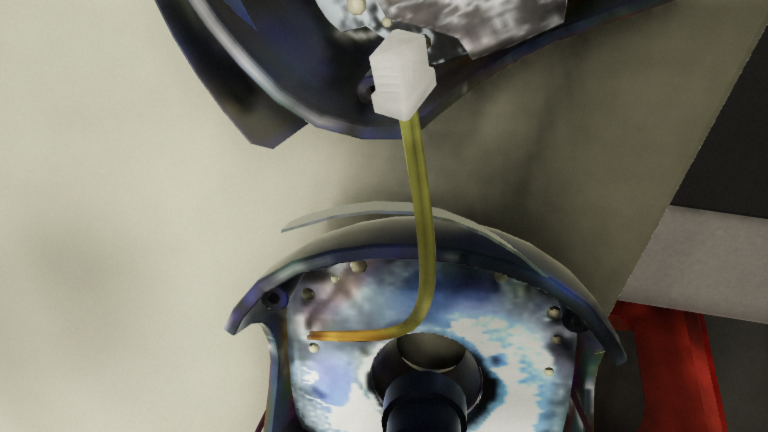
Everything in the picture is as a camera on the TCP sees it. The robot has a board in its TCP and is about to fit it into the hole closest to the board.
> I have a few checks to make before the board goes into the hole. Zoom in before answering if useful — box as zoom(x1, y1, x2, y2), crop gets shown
zoom(340, 212, 560, 432)
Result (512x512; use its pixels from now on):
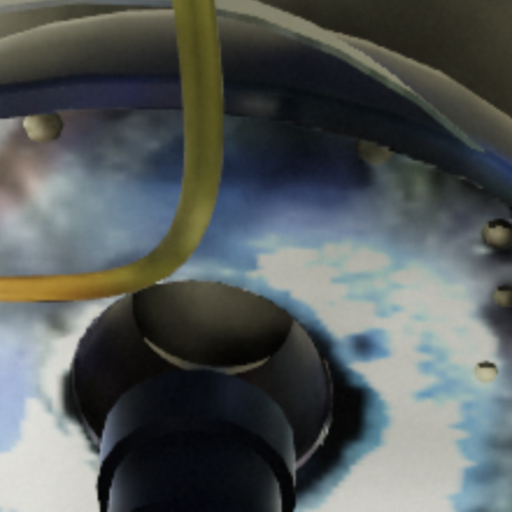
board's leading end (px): (198, 441)
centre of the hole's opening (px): (200, 393)
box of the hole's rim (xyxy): [71, 281, 331, 498]
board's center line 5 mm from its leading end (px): (196, 483)
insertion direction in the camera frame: [0.14, -0.39, 0.91]
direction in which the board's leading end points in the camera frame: [0.09, -0.43, 0.90]
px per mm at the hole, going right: 11.0

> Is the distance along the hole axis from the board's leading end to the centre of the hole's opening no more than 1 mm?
no
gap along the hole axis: 10.1 mm
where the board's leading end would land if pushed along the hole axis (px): (207, 370)
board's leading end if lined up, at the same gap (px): (189, 465)
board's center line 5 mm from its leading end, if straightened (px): (192, 481)

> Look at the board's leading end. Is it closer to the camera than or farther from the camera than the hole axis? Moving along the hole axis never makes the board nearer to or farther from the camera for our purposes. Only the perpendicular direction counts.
closer

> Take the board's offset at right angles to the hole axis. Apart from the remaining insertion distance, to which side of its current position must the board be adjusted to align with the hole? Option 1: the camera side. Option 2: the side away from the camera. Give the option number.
2

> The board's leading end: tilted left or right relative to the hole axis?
left

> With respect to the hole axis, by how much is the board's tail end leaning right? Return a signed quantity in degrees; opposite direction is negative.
3.6
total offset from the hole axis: 2.6 mm
